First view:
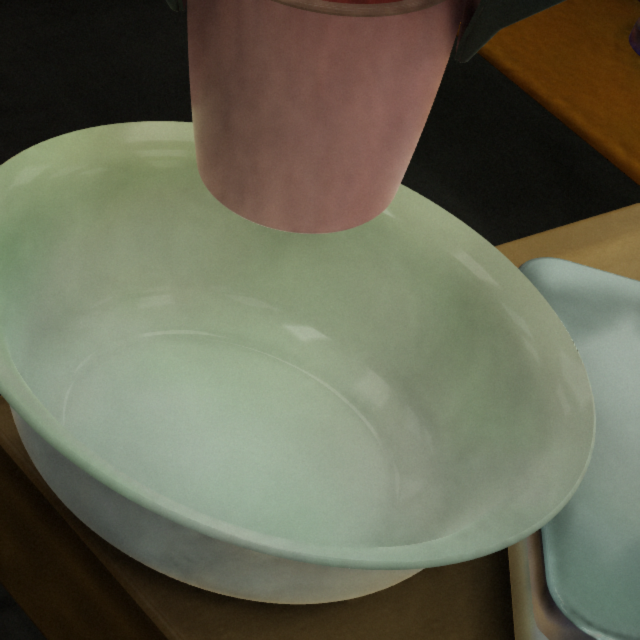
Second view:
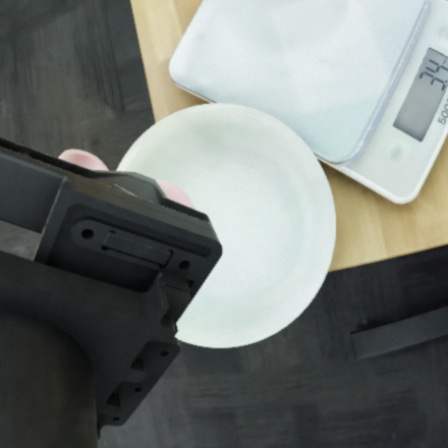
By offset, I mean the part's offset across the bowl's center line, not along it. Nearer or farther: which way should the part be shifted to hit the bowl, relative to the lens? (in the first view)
Nearer
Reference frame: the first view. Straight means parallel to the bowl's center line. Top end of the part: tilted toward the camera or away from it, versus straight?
Toward
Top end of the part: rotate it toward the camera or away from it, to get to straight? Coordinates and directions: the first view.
Away
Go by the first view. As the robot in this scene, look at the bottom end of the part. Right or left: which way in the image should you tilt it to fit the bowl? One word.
left
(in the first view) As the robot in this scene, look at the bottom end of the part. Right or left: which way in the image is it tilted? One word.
right
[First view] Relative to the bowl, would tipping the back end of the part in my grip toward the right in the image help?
Yes
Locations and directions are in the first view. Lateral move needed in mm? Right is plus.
9.5 mm
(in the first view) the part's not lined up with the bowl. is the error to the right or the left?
to the left
